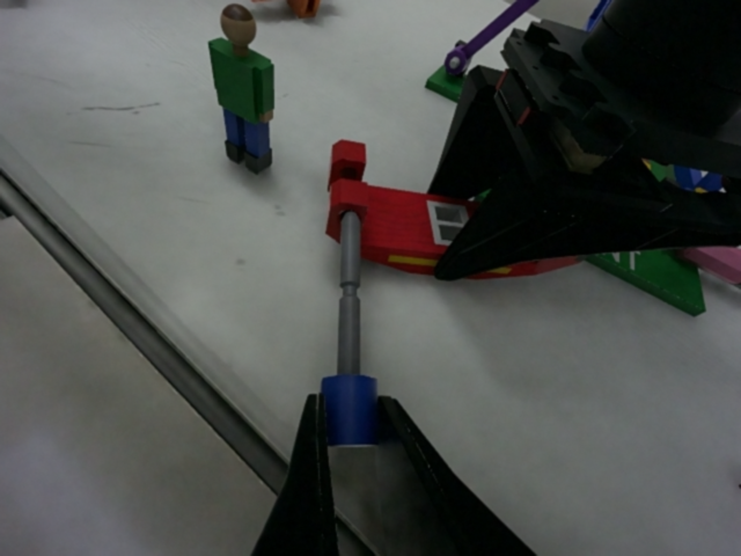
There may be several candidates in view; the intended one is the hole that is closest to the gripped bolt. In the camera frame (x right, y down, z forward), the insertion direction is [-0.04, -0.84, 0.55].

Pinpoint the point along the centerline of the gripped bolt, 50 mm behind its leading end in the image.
(349, 325)

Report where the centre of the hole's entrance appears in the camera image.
(348, 175)

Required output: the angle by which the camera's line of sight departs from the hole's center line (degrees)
40°

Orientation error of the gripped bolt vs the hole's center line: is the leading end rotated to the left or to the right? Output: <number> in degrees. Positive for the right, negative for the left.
1

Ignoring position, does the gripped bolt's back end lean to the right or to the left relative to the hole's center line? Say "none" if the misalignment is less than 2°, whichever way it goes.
none

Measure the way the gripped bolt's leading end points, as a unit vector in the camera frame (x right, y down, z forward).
[-0.02, -0.88, 0.47]

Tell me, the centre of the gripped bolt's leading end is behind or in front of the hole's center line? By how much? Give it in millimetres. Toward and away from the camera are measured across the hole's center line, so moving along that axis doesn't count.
in front, 4 mm

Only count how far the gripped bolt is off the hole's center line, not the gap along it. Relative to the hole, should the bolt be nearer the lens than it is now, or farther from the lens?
Farther

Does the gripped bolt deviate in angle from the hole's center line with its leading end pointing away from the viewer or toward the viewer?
toward

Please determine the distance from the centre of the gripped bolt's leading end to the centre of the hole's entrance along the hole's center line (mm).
30 mm

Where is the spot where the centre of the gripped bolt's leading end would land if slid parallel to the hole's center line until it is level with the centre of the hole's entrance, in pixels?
(350, 169)
